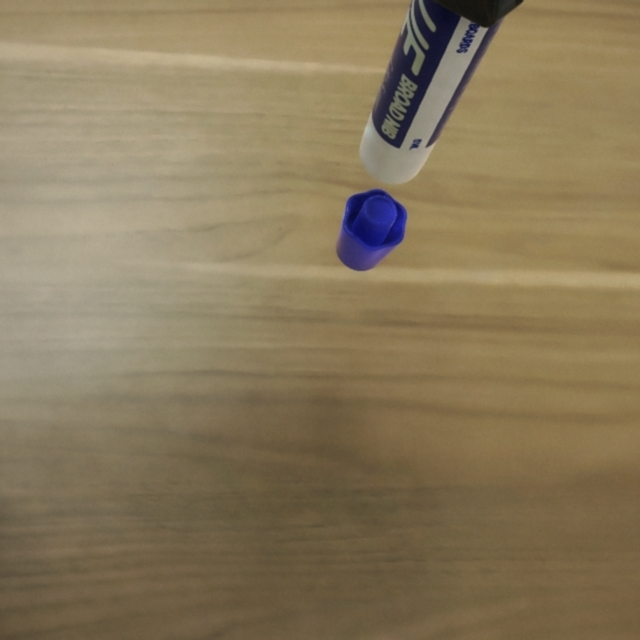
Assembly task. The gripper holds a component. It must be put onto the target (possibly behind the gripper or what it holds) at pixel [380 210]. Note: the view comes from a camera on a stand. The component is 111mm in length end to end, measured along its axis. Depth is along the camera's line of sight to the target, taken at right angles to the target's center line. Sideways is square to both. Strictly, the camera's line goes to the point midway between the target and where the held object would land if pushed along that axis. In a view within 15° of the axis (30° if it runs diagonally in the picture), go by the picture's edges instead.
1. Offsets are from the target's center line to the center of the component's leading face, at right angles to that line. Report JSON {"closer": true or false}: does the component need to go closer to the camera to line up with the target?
{"closer": true}

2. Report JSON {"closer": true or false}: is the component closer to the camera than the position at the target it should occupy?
{"closer": false}

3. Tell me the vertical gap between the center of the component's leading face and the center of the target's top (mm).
18.6 mm

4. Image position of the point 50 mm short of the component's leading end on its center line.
x=449, y=26

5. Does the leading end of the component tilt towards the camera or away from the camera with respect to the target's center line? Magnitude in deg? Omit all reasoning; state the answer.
0°

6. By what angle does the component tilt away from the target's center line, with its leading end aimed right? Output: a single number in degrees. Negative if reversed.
1

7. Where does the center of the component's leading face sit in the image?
x=390, y=155

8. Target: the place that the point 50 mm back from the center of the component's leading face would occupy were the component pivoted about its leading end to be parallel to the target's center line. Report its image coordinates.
x=453, y=28

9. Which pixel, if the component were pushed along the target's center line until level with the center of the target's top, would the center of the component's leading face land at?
x=374, y=187

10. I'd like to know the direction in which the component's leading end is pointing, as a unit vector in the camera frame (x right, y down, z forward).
[-0.14, 0.29, 0.95]

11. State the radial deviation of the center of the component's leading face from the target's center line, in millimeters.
7.1 mm
